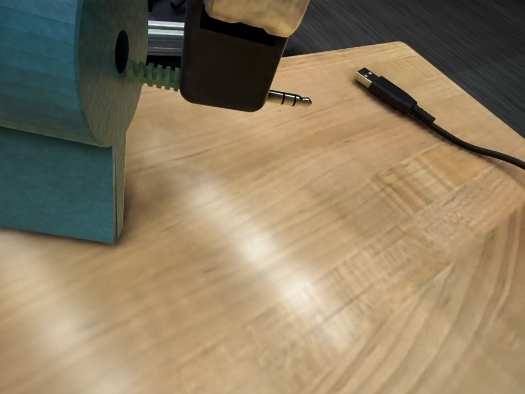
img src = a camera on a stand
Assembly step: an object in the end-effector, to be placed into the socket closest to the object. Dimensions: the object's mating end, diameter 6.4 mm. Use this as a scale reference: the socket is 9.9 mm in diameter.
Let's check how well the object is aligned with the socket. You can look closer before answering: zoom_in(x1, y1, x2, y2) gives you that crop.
zoom_in(90, 0, 230, 140)
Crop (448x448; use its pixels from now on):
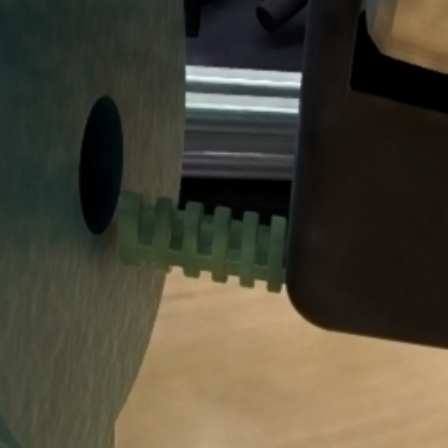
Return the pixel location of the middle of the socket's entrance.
(102, 166)
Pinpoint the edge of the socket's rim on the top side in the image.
(108, 95)
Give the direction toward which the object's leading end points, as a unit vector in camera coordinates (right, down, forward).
[-0.96, -0.08, -0.28]
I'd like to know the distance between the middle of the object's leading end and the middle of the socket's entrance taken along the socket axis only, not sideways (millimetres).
1.2
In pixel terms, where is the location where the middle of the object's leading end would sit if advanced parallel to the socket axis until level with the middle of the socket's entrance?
(107, 224)
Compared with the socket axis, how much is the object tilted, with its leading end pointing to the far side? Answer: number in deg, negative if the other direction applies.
-8
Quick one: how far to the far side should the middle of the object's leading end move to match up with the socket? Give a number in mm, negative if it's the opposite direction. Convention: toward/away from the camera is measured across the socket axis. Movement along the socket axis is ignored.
-2.4
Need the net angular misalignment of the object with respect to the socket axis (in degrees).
9
